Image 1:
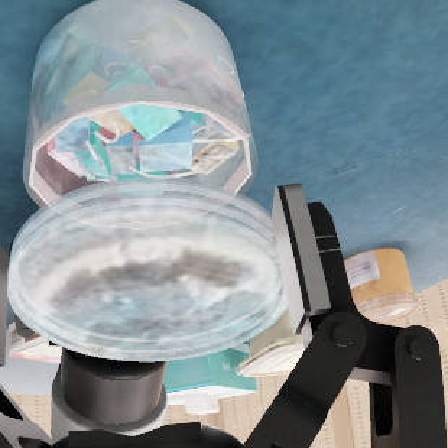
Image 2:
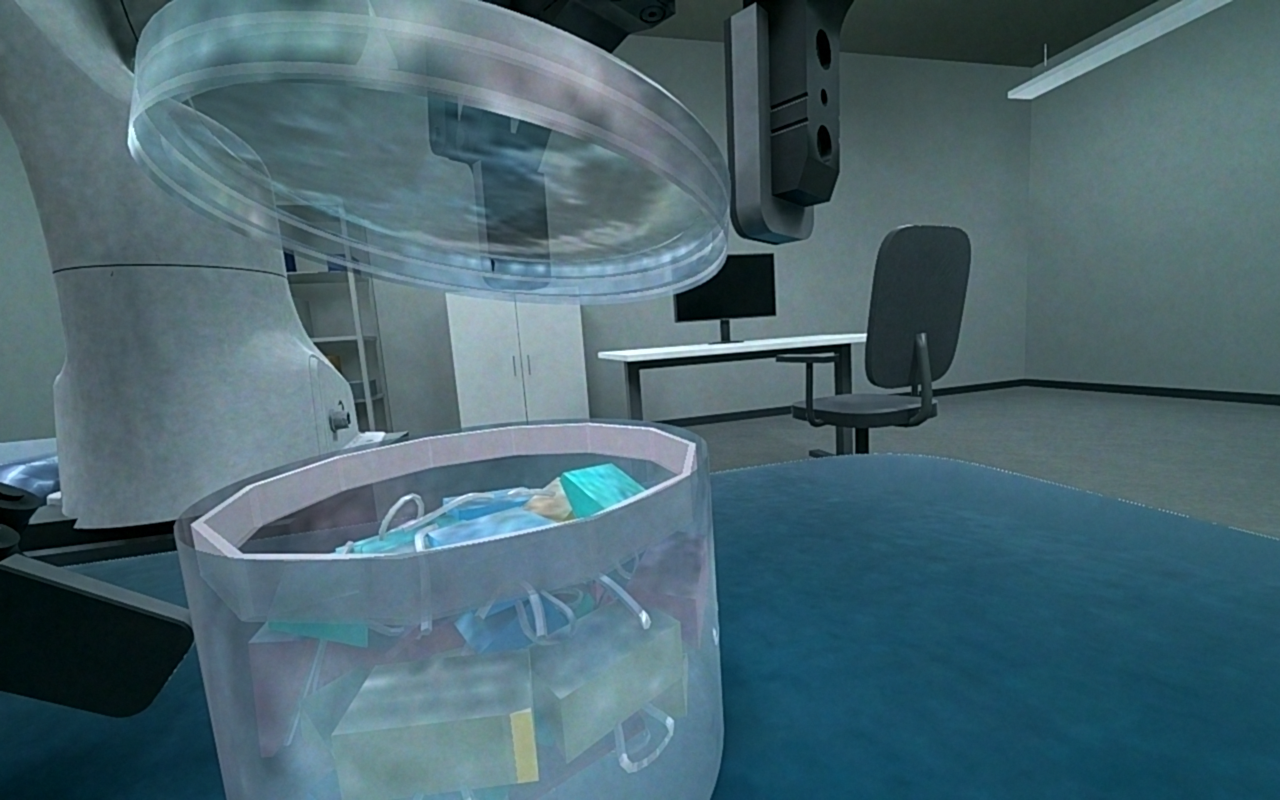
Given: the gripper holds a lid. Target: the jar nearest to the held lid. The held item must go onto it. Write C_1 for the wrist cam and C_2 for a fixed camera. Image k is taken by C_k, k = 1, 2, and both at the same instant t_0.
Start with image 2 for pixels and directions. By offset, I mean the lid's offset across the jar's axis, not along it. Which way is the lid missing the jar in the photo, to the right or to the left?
It's missing it to the right.
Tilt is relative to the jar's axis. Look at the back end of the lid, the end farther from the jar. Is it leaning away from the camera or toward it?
Away
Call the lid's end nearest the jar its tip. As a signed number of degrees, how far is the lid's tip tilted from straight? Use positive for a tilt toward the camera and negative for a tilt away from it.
+6°
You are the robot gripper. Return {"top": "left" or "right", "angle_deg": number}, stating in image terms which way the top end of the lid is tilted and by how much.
{"top": "right", "angle_deg": 10}
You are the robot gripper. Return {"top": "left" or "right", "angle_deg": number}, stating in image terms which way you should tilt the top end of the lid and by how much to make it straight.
{"top": "left", "angle_deg": 10}
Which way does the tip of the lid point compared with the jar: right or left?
Left
